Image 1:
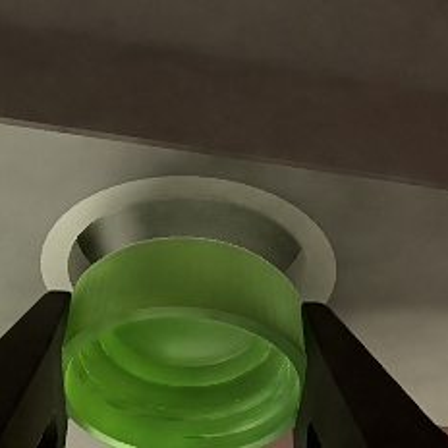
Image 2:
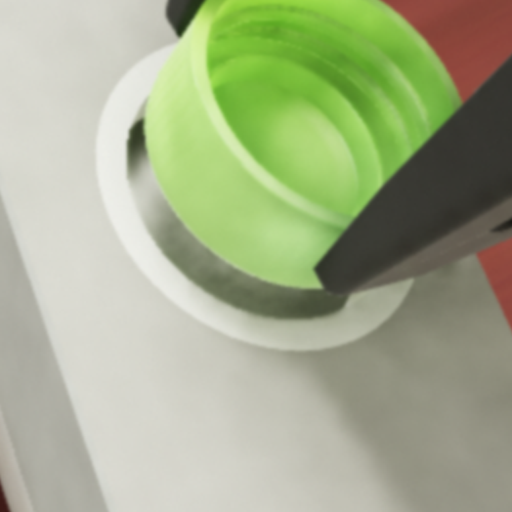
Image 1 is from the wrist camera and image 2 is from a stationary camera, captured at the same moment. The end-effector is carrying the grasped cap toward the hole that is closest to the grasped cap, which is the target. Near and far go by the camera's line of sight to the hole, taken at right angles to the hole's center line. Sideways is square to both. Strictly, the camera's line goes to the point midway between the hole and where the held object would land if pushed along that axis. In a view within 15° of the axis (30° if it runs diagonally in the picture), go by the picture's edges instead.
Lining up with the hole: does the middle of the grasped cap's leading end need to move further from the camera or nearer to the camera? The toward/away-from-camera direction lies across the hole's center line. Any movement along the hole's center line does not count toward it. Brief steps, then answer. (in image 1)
Image 1: leading end at (185, 310), hole at (188, 276)
Image 2: leading end at (267, 167), hole at (261, 186)
Let g be the gap along the axis, d the offset away from image 1's camera, and s the offset to the right in image 1
s ≈ -0.2 mm
In image 1 it looks 4.5 mm out along the axis: 0.78 g + 0.63 d = 4.5
In image 2 it looks 1.9 mm out along the axis: 0.67 g - 0.67 d - 0.31 s = 1.9
Solving: g = 4.4 mm, d = 1.7 mm
=> Nearer
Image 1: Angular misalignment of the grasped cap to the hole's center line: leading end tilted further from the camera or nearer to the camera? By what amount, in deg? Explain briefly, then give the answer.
If it were straight, the grasped cap would be seen about 53° from end-on
It's seen about 49° from end-on
Its tail end leans 53 - 49 = 4° nearer to the camera, so its leading end points further from the camera
=> 4° further
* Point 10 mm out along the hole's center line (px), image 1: (186, 338)
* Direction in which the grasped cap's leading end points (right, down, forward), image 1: [0.02, -0.62, 0.78]
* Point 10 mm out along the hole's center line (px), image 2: (306, 134)
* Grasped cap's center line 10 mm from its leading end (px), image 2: (319, 110)
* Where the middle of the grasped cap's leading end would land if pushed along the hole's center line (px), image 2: (248, 189)
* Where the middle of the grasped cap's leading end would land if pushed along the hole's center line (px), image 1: (186, 283)
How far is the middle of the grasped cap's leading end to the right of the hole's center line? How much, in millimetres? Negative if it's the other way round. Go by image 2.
-0.9
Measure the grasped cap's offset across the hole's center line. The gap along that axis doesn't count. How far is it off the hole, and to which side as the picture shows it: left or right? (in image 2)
0.9 mm to the left
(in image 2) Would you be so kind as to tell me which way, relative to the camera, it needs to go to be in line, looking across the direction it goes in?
Away from the camera
